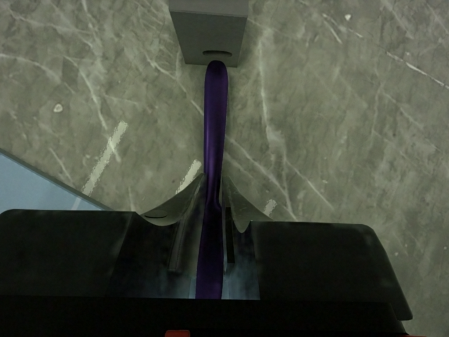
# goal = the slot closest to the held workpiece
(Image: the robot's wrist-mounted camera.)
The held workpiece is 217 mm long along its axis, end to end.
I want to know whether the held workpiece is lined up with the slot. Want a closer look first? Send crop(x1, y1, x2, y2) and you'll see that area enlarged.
crop(150, 10, 290, 150)
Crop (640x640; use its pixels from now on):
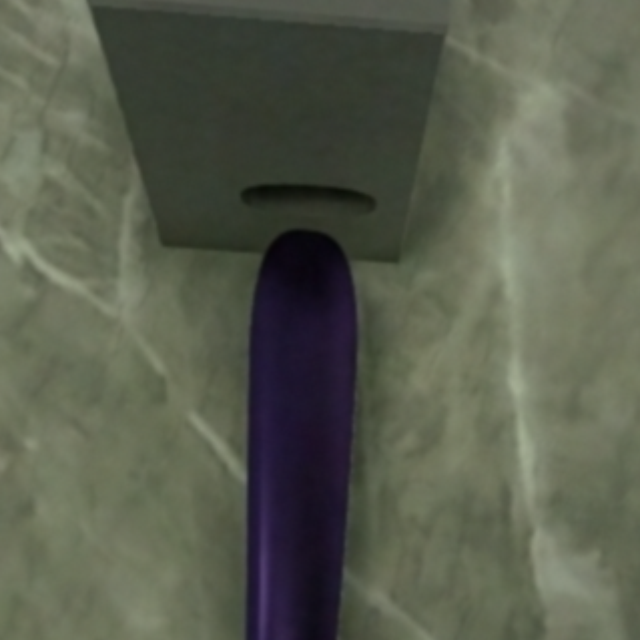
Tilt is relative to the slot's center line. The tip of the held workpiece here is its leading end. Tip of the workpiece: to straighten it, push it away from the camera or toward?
Toward
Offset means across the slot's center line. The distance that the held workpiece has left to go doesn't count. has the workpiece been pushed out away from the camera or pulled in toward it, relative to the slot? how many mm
pulled in toward the camera, 4.5 mm
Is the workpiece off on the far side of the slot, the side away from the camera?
No
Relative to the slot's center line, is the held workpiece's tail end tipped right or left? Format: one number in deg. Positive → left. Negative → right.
-1
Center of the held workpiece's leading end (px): (306, 232)
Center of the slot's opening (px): (308, 200)
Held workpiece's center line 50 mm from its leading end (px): (292, 542)
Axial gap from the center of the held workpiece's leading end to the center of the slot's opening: 7.5 mm
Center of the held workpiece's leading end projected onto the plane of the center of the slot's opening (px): (309, 185)
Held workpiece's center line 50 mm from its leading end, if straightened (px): (289, 544)
